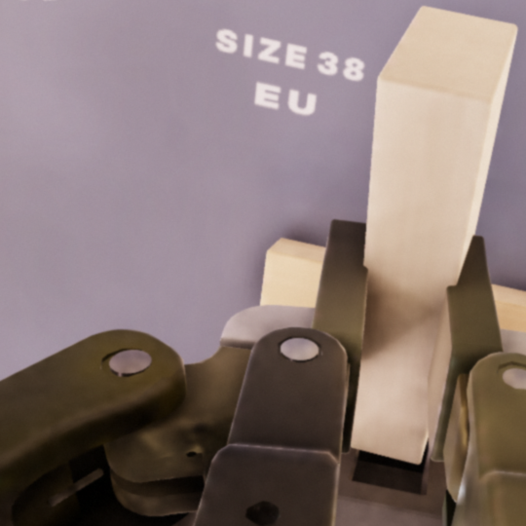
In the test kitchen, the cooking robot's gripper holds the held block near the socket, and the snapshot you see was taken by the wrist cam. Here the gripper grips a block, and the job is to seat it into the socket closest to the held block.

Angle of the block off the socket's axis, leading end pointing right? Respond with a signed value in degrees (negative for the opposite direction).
2
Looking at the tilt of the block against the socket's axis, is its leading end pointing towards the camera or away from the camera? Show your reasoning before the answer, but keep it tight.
If it were straight, the block would be seen about 64° from end-on
It's seen about 41° from end-on
Its tail end leans 64 - 41 = 23° towards the camera, so its leading end points away from the camera
Final answer: Away
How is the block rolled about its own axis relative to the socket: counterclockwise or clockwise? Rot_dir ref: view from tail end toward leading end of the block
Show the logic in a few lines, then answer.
Across its leading end, its midline runs from (365, 403) to (432, 420)
Matched to the socket, that would run from (365, 406) to (433, 417)
So it's rolled about 6° clockwise
Final answer: Clockwise
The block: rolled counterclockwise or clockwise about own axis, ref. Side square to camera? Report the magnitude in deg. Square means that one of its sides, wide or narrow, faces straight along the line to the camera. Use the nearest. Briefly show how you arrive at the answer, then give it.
Across its leading end, its midline runs from (365, 403) to (432, 420)
Square to the camera, that would run from (365, 406) to (433, 417)
So it's rolled about 7° clockwise
Final answer: 7 degrees clockwise
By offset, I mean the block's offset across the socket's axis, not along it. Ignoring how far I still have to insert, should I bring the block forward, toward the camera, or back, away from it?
I should bring it forward.
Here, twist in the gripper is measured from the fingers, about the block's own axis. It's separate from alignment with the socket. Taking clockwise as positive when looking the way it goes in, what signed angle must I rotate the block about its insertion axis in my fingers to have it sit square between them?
-12°
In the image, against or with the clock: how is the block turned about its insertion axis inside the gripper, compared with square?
with the clock
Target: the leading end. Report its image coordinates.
(399, 411)
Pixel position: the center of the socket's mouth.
(393, 455)
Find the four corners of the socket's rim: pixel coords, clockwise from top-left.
(364, 420), (431, 434), (426, 495), (348, 479)
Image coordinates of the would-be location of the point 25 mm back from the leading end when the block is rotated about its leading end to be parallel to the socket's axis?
(422, 300)
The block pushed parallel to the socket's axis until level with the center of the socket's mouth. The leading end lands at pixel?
(393, 441)
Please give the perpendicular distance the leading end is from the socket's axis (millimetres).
6.2
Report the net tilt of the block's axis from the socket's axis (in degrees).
23
